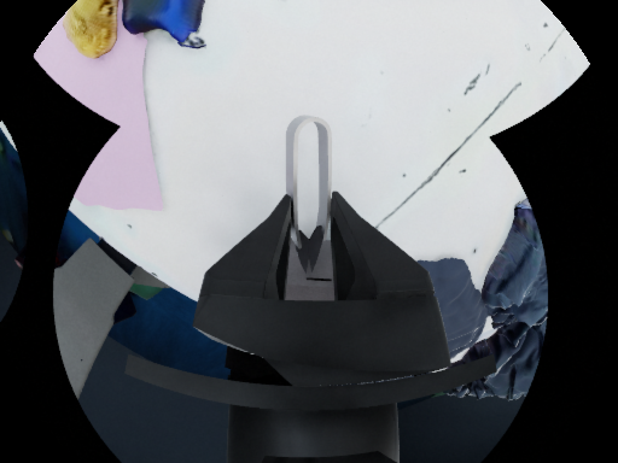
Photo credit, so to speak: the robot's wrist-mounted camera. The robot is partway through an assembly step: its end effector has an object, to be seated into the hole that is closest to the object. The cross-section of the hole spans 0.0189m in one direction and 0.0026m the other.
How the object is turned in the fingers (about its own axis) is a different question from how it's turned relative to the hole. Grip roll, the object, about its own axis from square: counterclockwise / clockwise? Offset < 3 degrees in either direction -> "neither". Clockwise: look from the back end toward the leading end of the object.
Counterclockwise
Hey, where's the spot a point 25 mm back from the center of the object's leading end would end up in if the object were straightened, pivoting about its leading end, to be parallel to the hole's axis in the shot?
[309, 245]
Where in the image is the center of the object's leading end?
[308, 273]
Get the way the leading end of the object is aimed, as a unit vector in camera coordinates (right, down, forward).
[0.00, 0.80, 0.59]
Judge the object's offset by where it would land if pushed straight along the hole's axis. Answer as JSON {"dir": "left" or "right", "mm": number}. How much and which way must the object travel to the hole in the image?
{"dir": "right", "mm": 7}
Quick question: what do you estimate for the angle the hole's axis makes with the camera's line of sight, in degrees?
44.8
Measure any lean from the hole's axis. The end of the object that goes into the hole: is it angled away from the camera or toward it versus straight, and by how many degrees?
Away from the camera, 3.3°
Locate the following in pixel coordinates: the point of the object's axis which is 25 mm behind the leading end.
[309, 247]
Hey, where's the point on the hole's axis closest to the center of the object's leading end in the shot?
[319, 273]
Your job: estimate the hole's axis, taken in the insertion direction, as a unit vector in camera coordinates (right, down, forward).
[-0.01, 0.84, 0.55]
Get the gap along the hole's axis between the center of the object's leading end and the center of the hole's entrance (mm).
6
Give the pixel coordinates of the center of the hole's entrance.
[318, 279]
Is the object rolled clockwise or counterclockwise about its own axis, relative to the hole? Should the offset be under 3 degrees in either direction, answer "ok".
Counterclockwise
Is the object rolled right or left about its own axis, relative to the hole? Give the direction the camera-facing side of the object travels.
Right
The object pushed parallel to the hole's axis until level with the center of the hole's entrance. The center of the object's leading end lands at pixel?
[308, 279]
